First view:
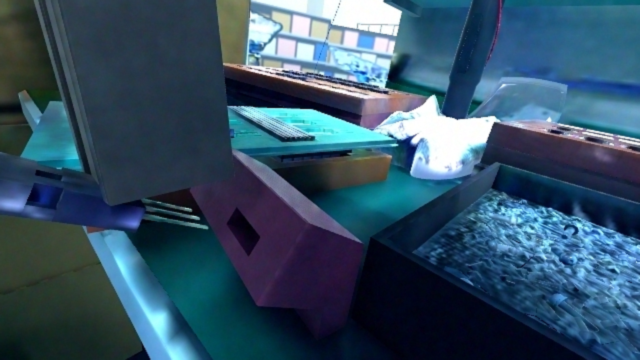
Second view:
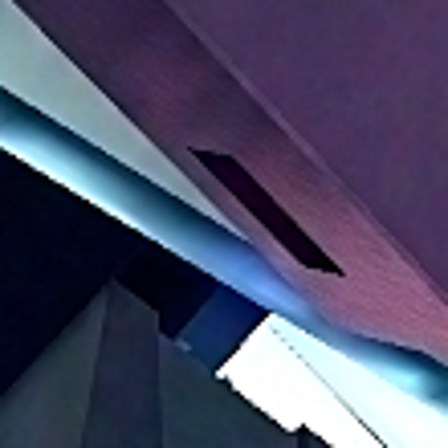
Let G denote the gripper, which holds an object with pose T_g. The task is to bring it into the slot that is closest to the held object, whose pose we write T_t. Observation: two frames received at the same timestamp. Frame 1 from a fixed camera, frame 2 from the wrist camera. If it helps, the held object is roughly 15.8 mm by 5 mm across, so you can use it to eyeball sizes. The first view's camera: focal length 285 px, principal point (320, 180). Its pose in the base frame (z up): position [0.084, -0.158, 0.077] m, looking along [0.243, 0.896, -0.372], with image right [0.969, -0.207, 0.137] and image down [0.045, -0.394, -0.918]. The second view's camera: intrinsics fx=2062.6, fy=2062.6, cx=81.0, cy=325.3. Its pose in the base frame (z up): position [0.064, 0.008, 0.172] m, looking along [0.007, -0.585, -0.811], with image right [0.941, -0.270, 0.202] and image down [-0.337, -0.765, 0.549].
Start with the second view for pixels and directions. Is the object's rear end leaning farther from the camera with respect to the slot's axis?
yes

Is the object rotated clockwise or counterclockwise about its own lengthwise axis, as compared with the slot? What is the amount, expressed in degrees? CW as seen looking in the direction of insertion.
7° counterclockwise

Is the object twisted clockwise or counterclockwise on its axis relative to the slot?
counterclockwise
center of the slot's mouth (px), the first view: (242, 230)
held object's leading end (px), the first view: (198, 218)
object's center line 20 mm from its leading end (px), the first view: (101, 199)
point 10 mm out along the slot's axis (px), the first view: (209, 220)
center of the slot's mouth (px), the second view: (268, 213)
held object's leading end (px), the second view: (184, 342)
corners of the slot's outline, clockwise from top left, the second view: (186, 147), (231, 155), (348, 277), (302, 266)
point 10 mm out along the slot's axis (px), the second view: (203, 311)
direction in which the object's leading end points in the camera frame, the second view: [0.57, -0.81, 0.13]
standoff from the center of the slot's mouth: 13.0 mm
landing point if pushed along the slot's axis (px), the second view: (269, 215)
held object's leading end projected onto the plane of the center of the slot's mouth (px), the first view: (242, 230)
